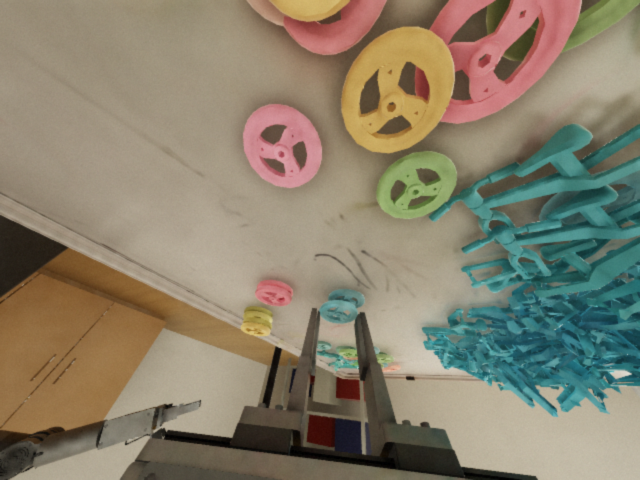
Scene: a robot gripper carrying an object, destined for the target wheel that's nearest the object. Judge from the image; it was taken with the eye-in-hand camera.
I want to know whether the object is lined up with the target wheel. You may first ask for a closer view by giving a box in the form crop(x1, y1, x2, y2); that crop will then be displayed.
crop(280, 260, 380, 360)
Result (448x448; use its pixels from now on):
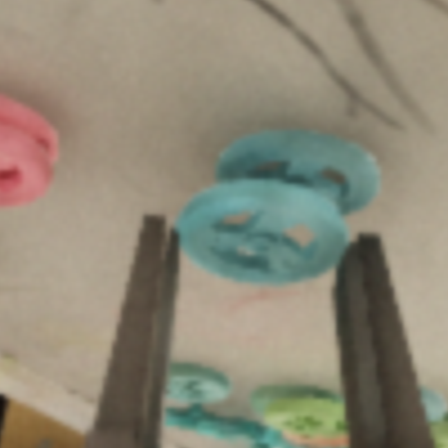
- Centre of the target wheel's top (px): [295, 190]
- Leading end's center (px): [261, 222]
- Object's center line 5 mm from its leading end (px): [261, 248]
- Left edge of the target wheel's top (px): [214, 185]
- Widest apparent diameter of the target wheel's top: 162 px
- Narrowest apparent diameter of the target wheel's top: 73 px
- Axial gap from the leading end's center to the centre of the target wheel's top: 6.3 mm
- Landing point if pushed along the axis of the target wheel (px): [262, 189]
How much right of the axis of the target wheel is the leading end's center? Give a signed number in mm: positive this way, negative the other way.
-6.1
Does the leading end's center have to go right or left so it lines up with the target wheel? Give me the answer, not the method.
Right
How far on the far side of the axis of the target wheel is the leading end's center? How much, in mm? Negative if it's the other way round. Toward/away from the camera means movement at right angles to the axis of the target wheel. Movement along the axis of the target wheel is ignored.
0.2
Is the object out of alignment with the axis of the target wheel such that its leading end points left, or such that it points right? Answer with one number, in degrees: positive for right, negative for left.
-1.1
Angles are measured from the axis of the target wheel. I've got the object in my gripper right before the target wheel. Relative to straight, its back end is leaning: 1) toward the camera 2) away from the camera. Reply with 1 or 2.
1
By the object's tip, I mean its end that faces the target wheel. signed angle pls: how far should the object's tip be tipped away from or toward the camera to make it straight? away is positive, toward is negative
-6.8°
